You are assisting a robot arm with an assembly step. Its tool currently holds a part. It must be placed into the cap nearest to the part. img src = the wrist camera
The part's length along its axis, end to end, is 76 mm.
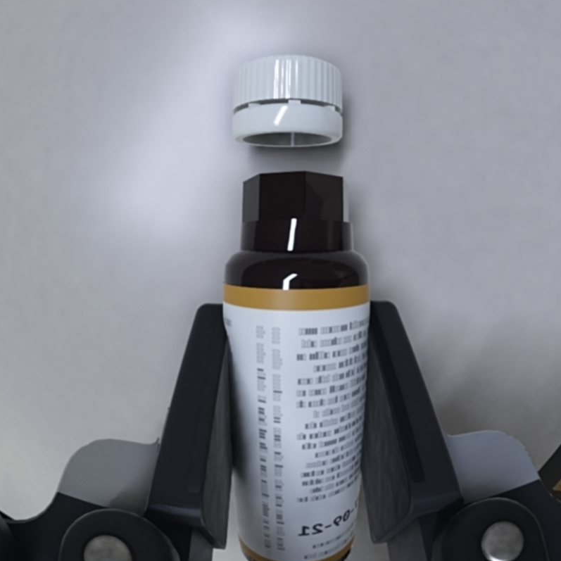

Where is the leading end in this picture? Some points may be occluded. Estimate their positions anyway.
(296, 183)
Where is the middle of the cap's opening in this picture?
(287, 139)
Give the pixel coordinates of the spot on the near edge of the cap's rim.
(286, 131)
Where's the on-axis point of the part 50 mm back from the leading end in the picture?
(296, 457)
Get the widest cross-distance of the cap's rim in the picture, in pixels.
90 px
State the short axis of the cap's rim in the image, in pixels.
14 px
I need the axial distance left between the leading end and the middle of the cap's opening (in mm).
9.4 mm
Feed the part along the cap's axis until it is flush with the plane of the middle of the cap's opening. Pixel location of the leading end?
(296, 128)
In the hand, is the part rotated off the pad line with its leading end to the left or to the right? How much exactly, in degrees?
left, 1°
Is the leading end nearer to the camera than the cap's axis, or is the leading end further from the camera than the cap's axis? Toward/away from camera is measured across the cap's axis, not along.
nearer
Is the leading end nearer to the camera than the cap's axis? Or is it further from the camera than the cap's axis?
nearer
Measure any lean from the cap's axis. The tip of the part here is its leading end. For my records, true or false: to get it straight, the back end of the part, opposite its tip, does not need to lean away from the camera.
False
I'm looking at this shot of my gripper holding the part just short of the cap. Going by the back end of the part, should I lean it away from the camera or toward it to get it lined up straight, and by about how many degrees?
Away from the camera, 10°
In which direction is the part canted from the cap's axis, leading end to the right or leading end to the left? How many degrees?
0°
